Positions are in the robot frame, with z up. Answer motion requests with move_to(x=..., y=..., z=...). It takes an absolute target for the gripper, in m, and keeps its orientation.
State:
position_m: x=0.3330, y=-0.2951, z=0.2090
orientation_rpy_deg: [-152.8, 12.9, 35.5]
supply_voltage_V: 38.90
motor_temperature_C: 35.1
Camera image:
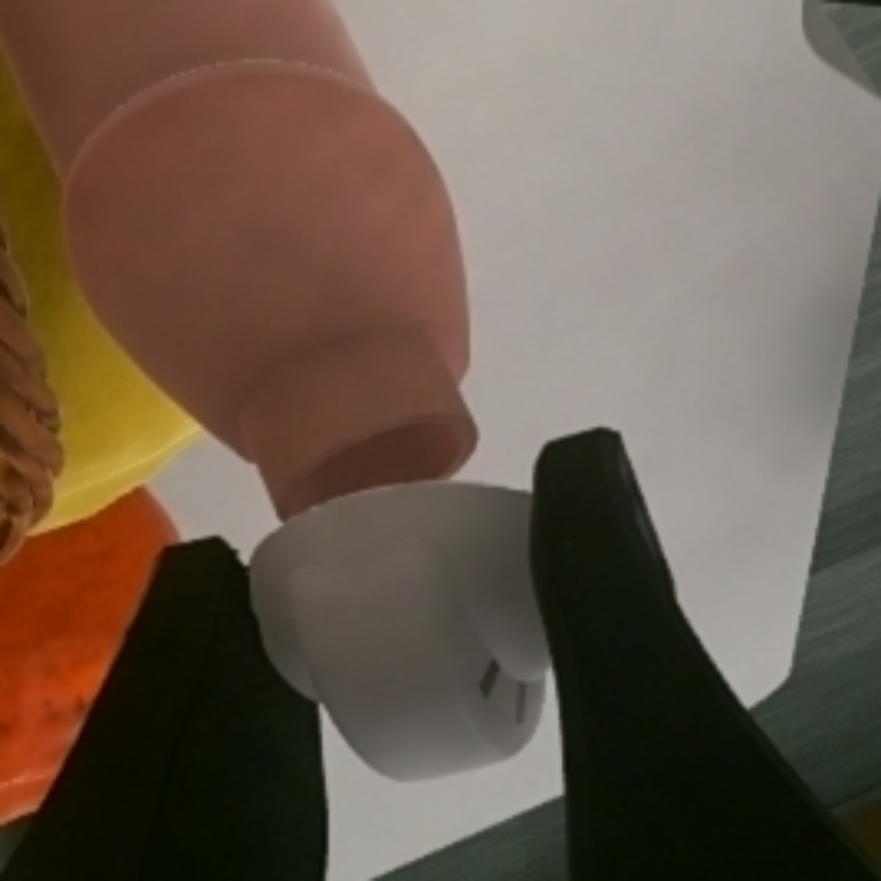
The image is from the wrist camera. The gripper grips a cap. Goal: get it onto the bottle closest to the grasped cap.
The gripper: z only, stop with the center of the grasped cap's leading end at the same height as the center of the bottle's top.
move_to(x=0.3330, y=-0.2951, z=0.2025)
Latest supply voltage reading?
38.90 V
